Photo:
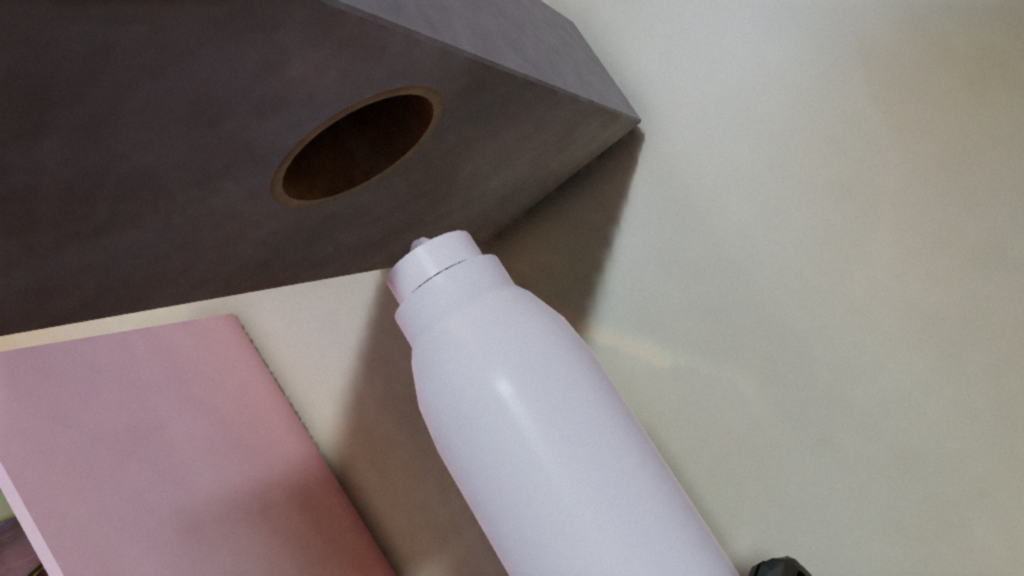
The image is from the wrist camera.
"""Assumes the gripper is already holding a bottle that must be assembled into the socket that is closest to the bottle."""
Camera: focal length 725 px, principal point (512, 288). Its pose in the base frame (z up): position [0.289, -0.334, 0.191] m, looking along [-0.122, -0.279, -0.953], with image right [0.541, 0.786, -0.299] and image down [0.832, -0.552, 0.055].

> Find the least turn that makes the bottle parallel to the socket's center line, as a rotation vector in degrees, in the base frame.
[0, 6, -1]
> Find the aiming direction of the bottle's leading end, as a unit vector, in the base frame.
[-0.99, -0.02, -0.10]
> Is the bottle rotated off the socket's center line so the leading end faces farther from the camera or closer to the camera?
Farther
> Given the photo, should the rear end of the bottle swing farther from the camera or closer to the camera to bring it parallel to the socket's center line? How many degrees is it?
6.1° farther
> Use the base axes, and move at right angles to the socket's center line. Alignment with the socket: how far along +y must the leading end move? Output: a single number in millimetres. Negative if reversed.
0.0
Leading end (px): (416, 239)
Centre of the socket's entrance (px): (360, 150)
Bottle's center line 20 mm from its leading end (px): (494, 366)
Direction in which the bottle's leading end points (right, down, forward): [-0.53, -0.82, 0.23]
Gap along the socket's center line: 14.8 mm
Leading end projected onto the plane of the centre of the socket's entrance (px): (359, 150)
